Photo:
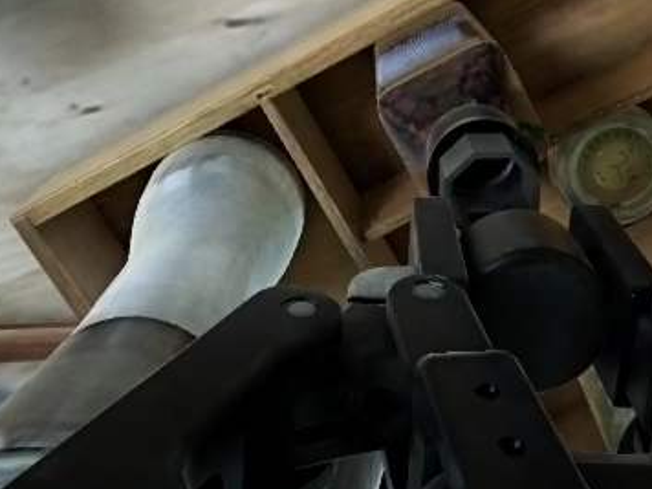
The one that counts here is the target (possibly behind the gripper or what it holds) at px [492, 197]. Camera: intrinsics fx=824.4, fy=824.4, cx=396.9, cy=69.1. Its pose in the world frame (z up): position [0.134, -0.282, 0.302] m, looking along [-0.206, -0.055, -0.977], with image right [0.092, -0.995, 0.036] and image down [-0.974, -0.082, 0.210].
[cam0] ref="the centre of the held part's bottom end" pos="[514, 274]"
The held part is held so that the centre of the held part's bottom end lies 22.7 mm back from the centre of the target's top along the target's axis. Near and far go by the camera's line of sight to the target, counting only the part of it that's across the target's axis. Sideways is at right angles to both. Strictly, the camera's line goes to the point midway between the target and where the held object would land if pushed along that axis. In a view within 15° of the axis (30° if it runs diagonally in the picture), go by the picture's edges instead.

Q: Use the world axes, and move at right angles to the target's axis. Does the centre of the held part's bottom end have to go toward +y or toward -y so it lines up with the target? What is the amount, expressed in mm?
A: 1.6 mm +y
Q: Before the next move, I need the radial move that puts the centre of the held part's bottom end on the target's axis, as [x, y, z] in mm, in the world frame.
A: [6.7, 1.6, 0.0]
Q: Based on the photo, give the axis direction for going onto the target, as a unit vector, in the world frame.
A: [0.00, 0.00, -1.00]
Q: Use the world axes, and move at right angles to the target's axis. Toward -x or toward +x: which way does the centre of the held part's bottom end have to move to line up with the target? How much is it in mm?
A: 6.7 mm +x
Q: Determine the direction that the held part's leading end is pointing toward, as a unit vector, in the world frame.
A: [0.01, 0.01, -1.00]
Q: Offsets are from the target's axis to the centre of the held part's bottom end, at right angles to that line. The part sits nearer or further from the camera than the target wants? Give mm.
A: Further, 6.7 mm.
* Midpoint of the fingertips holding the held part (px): [503, 244]
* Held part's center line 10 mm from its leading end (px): [524, 300]
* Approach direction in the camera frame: [-0.04, -0.21, 0.98]
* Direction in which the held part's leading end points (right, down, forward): [-0.04, -0.22, 0.97]
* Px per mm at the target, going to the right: 4.6
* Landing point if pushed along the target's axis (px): [496, 227]
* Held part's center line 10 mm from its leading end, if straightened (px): [524, 300]
